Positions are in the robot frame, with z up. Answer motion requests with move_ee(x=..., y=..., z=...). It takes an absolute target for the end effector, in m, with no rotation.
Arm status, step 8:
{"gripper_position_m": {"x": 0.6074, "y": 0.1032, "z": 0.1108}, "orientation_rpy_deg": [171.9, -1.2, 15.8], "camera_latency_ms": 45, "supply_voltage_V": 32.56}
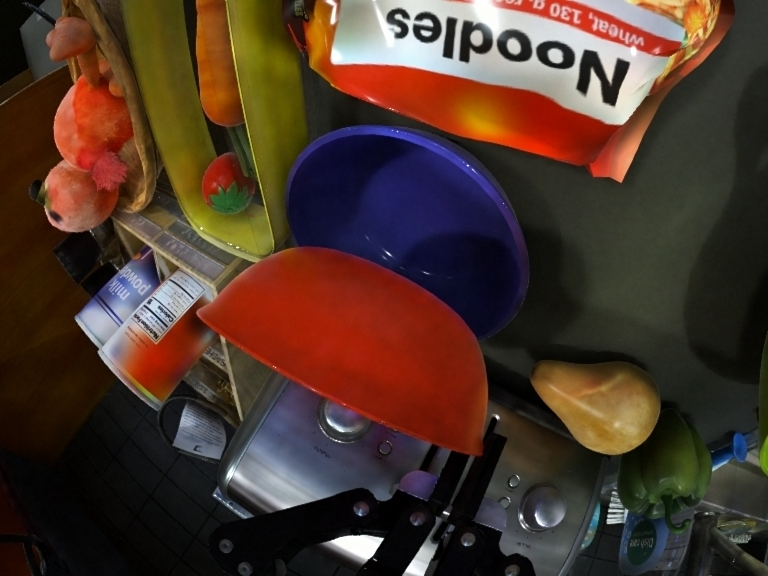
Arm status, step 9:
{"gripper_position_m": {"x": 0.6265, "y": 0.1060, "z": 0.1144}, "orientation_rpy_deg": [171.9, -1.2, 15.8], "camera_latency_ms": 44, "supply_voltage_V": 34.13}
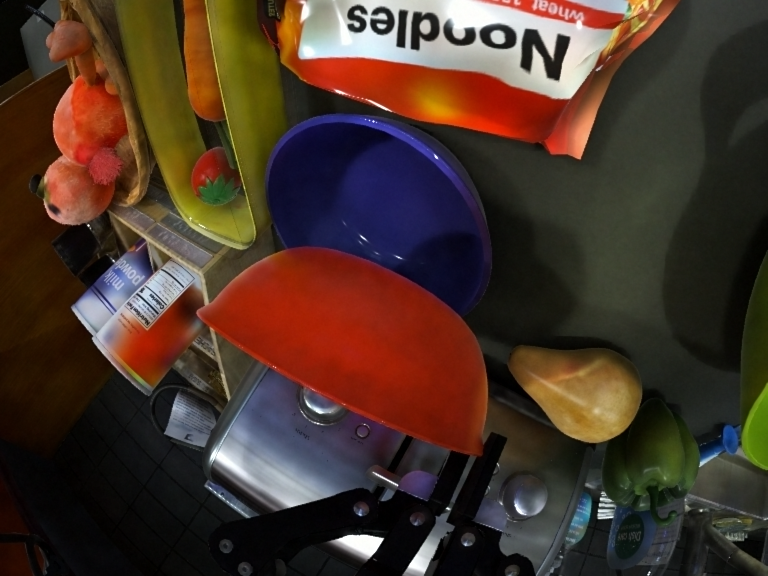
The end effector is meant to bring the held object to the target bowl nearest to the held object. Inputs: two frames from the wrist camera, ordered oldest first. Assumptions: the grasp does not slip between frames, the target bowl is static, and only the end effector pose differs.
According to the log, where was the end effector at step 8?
{"x": 0.6074, "y": 0.1032, "z": 0.1108}
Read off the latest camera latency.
44 ms
